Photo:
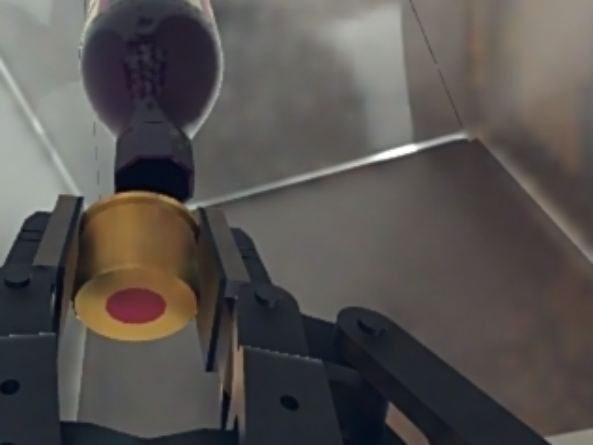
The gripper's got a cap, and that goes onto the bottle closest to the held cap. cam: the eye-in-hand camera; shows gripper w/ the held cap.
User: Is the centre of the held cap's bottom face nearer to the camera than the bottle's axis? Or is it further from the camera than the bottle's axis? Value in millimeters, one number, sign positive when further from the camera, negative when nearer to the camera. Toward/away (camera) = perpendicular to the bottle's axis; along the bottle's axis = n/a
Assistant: -3
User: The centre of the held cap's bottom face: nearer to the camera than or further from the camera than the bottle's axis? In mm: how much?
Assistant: 3 mm nearer
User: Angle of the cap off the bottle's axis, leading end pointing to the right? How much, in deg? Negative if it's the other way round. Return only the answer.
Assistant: 1
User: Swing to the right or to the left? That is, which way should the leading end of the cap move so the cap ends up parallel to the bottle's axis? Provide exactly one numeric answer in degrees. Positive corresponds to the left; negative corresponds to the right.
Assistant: 1
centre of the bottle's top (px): (154, 185)
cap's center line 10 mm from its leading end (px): (137, 269)
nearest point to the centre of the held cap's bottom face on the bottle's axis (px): (155, 243)
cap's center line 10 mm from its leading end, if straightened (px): (137, 268)
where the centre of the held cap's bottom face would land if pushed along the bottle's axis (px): (139, 178)
